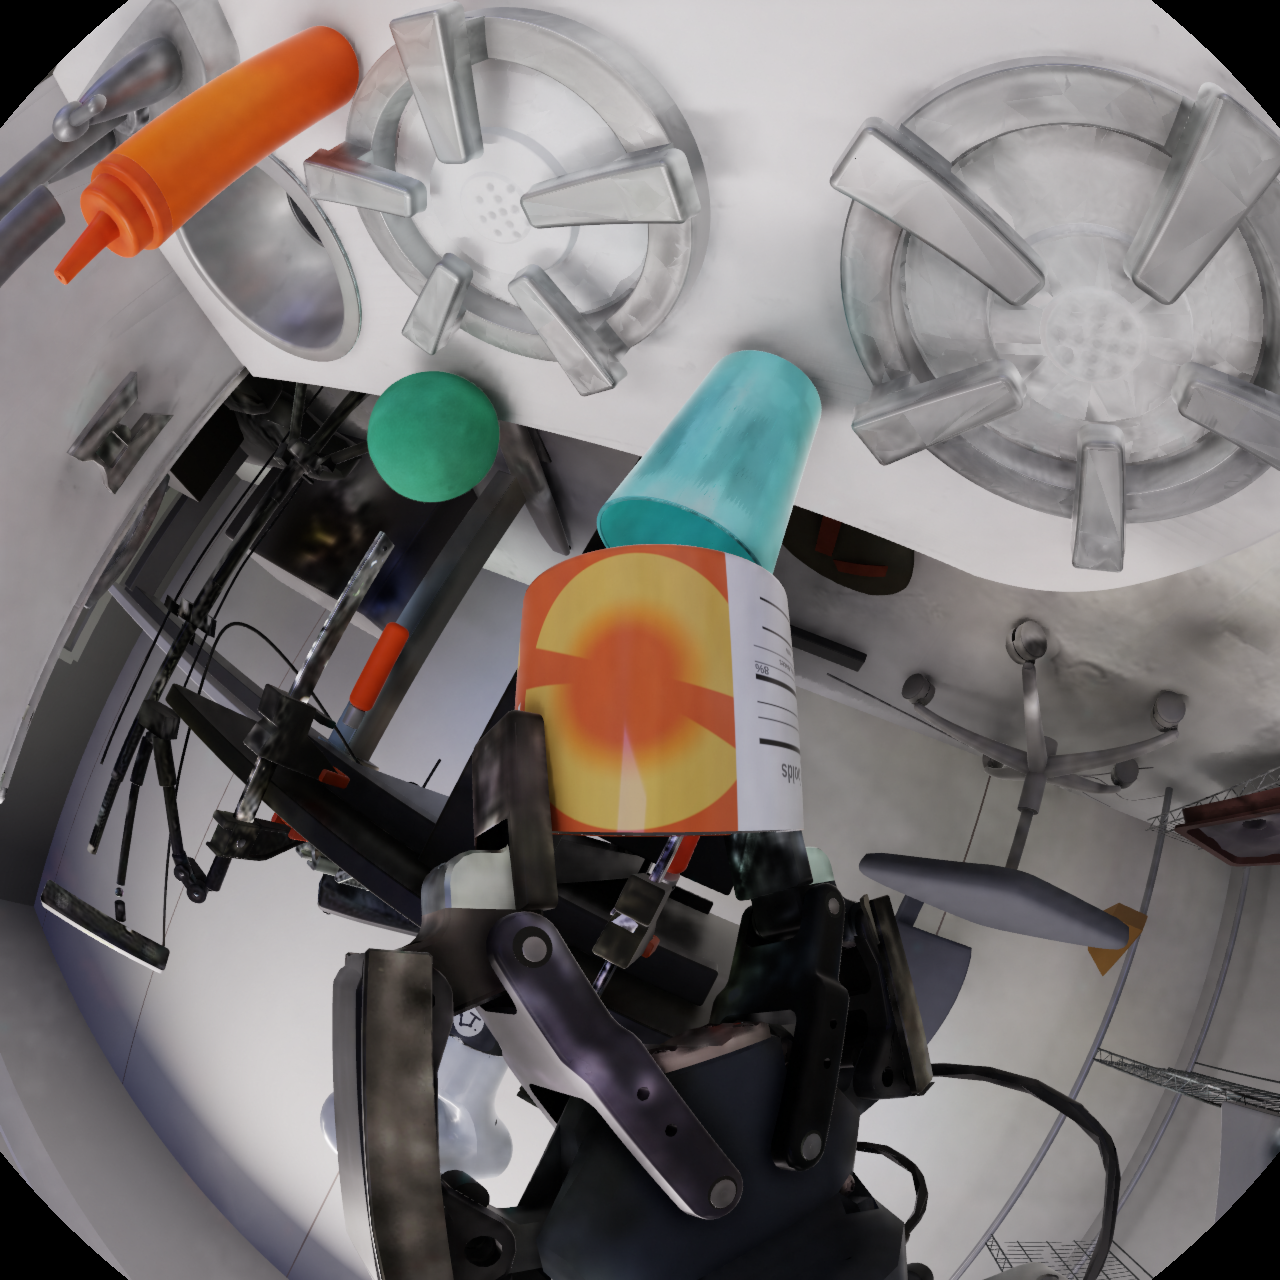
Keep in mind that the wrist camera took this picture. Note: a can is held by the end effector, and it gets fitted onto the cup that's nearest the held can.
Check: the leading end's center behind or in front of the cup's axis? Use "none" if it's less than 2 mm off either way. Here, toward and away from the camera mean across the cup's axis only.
none

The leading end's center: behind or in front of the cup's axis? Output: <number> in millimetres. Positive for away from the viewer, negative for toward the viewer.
-0.7

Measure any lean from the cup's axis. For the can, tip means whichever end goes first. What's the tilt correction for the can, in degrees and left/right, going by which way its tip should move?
25.4° right

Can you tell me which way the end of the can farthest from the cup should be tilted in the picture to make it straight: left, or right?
Left

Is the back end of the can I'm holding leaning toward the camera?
Yes.

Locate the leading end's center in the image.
(655, 607)

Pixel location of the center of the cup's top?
(678, 560)

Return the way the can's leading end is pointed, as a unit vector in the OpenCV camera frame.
[0.00, -0.94, 0.35]

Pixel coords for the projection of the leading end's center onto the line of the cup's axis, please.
(654, 608)

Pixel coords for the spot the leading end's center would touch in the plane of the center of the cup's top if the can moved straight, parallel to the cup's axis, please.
(680, 559)
